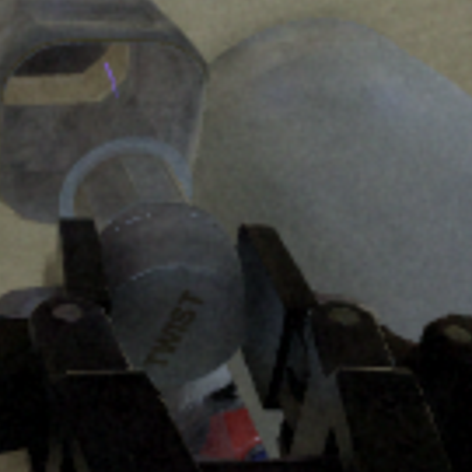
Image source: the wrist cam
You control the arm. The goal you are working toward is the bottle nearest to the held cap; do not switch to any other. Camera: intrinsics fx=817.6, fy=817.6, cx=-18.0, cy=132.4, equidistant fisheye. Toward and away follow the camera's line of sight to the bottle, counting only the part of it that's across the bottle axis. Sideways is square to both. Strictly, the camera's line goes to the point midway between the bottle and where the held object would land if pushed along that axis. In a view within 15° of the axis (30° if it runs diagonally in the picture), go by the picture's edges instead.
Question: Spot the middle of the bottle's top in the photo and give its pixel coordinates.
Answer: (147, 248)
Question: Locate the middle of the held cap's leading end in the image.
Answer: (161, 267)
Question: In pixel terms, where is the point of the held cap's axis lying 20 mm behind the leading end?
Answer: (173, 326)
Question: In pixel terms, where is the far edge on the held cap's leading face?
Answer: (183, 322)
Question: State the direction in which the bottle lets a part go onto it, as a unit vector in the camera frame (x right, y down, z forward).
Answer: [-0.08, -0.46, 0.88]
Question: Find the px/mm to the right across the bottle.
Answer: 4.6
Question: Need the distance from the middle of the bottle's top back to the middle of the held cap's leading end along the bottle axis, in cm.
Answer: 0.64 cm
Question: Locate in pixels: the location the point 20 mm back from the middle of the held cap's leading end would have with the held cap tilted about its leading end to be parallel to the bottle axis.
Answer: (187, 329)
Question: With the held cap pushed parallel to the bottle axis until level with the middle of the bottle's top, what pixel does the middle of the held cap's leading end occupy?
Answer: (154, 250)
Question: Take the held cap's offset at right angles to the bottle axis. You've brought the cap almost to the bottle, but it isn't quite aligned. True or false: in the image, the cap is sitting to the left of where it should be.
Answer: False
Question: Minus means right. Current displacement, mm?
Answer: -1.2 mm
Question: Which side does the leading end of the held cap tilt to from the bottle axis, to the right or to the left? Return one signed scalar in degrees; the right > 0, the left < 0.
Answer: +6
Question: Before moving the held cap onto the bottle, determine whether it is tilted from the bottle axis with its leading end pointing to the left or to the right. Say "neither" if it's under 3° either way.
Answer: Right
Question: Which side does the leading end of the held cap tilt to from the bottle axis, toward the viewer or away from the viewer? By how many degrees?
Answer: Away, 6°
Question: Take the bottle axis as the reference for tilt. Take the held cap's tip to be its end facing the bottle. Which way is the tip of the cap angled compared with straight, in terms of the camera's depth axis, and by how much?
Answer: Away from the camera, 6°
